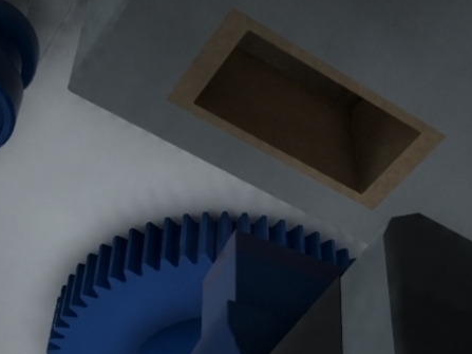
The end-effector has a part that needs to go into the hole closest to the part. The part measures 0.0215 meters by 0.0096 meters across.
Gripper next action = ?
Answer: Turn the part 8° clockwise, as seen from its rear end. Then push it straight in.
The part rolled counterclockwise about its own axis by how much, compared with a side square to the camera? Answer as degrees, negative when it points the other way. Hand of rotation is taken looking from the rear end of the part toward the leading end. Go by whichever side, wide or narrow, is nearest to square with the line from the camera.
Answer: -32
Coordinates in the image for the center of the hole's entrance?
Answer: (309, 118)
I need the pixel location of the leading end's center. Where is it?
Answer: (317, 289)
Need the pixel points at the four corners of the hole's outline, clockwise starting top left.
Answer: (248, 29), (421, 132), (361, 194), (192, 103)
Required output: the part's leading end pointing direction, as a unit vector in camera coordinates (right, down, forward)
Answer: [-0.04, -0.70, 0.71]
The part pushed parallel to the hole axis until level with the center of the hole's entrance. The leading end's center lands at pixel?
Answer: (304, 120)
